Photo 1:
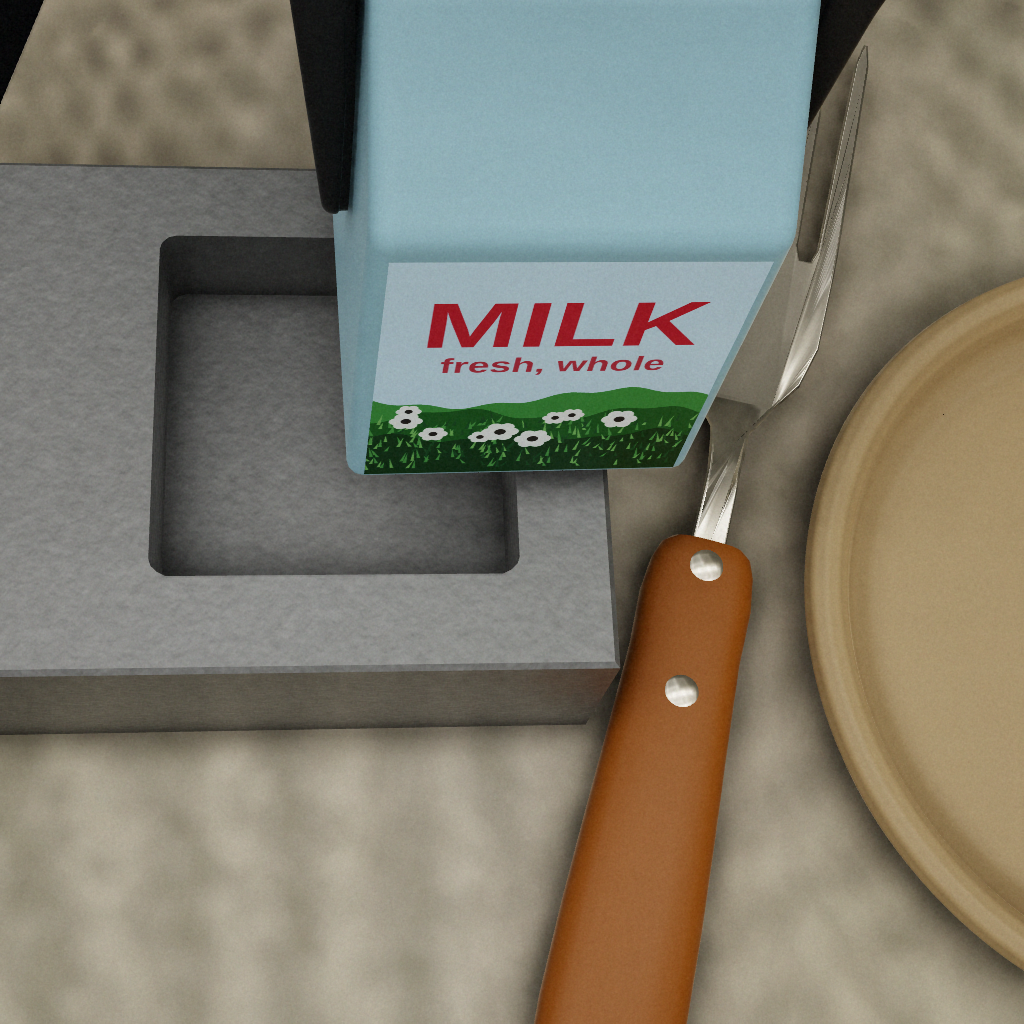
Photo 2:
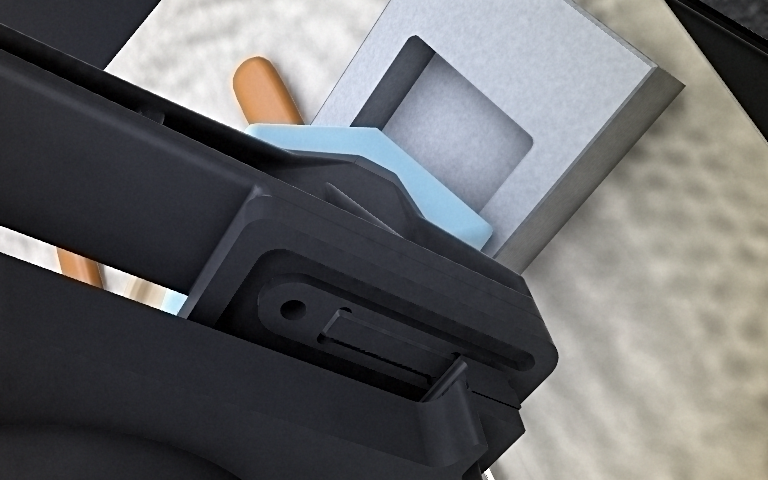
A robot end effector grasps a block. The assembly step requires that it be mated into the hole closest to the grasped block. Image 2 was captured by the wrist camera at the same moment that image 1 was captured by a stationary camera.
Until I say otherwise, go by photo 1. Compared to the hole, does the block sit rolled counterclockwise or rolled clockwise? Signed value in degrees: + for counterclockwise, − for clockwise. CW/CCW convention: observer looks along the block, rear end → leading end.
2.4
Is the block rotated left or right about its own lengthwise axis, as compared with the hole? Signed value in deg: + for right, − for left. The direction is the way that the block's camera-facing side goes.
2.4
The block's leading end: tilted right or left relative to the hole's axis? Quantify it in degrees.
Left, 1.4°
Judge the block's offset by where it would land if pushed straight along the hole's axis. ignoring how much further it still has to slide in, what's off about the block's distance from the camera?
it's too far
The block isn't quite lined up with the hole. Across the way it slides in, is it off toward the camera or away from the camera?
away
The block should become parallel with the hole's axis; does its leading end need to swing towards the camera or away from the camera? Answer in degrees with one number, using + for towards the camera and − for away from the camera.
-4.8
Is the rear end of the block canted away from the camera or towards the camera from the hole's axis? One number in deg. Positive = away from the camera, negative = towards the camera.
4.8
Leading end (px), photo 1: (502, 323)
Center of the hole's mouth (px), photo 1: (335, 399)
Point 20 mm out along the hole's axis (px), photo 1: (335, 334)
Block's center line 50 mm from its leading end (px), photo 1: (558, 93)
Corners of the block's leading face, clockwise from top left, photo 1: (331, 183), (640, 185), (683, 471), (347, 479)
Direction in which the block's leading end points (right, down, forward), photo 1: [-0.13, 0.42, 0.90]
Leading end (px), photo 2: (393, 237)
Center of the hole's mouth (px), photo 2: (420, 153)
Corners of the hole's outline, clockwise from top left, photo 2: (412, 31), (537, 141), (429, 275), (324, 163)
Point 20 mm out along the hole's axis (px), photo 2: (383, 148)
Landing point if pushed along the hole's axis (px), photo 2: (398, 236)
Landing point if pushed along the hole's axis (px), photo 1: (500, 333)
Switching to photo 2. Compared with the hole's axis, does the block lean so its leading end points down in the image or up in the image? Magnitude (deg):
Up, 4.4°
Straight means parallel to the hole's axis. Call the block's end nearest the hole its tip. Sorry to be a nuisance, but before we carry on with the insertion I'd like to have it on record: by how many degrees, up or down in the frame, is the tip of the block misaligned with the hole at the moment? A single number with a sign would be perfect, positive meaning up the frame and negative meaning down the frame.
+4.4°
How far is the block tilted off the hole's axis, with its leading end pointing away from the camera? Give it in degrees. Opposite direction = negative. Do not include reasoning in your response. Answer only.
2.3
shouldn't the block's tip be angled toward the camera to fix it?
yes
